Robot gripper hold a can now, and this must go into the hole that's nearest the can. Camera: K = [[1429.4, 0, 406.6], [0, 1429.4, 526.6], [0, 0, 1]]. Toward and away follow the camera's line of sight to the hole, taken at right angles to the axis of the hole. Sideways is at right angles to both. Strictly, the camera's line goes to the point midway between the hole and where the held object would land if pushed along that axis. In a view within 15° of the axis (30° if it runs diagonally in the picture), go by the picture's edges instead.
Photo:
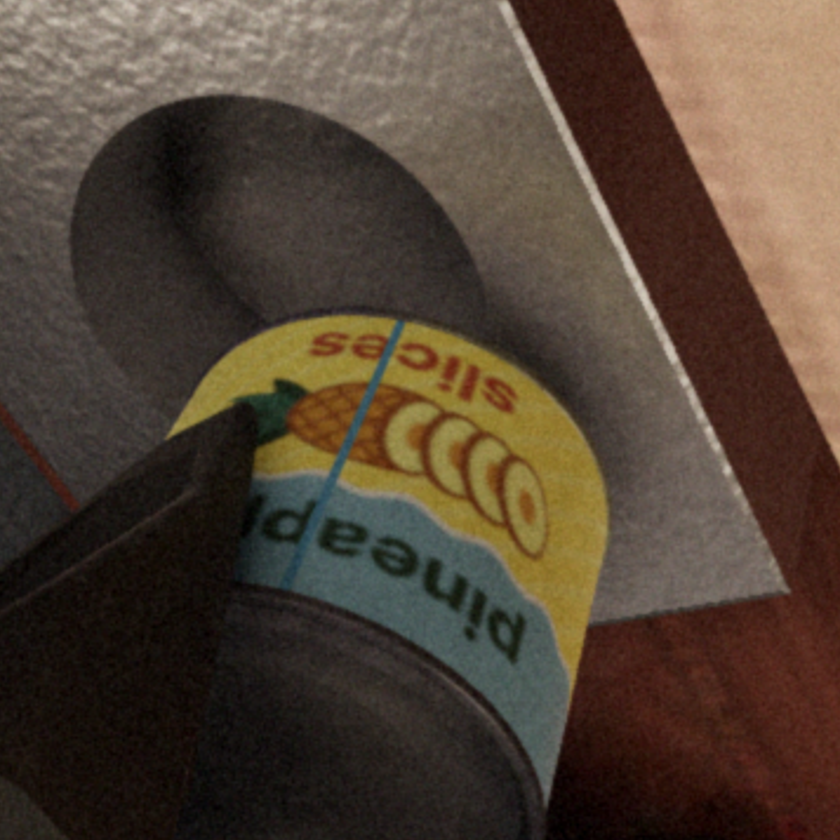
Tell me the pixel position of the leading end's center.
(390, 494)

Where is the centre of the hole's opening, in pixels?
(273, 307)

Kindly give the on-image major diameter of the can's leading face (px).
446

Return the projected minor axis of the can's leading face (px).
328

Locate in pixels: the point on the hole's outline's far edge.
(204, 445)

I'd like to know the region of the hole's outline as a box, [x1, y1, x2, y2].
[69, 94, 489, 480]

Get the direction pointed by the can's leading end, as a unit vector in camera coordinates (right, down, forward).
[0.23, -0.65, 0.73]

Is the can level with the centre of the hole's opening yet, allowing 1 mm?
no

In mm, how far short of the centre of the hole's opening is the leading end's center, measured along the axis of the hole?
14 mm

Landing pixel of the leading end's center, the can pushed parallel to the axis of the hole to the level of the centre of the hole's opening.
(418, 438)

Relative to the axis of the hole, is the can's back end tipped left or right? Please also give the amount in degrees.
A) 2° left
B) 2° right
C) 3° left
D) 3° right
D

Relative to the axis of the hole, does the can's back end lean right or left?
right

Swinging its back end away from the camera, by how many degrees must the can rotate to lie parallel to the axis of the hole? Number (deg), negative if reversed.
3

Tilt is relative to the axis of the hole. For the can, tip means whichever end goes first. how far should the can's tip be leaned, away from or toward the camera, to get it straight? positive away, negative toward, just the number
-3°

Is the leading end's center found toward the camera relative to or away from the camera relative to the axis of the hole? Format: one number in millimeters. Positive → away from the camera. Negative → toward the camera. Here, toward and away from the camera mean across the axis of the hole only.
8
